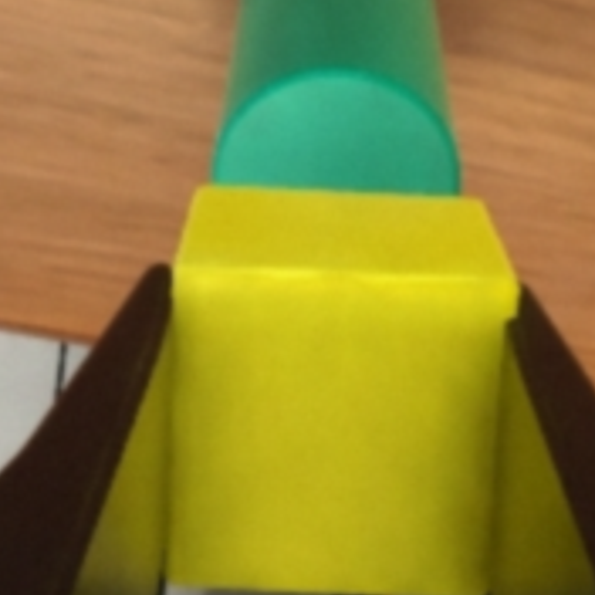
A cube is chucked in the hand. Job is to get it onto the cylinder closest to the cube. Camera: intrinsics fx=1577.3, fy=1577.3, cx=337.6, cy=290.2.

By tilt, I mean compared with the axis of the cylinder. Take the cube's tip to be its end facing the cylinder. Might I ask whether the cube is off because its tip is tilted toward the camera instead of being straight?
No

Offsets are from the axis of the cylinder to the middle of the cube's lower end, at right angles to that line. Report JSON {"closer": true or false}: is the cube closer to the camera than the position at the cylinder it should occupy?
{"closer": false}
